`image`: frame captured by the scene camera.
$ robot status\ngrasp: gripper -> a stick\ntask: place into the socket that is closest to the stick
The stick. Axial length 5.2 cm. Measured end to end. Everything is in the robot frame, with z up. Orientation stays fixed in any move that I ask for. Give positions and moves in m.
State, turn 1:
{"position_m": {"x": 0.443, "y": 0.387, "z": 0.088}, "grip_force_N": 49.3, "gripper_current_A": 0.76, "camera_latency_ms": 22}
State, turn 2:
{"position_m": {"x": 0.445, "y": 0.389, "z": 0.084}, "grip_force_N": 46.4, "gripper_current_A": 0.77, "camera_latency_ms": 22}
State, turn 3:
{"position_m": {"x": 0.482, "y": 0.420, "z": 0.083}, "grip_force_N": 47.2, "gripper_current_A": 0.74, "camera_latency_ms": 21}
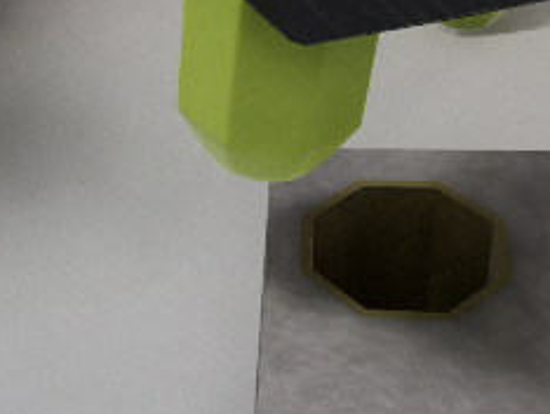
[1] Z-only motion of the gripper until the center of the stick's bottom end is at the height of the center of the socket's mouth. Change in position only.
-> {"x": 0.000, "y": 0.000, "z": -0.016}
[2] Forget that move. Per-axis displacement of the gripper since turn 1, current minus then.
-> {"x": 0.039, "y": 0.033, "z": -0.005}
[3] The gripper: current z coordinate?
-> 0.083 m
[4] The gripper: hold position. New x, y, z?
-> {"x": 0.482, "y": 0.420, "z": 0.083}
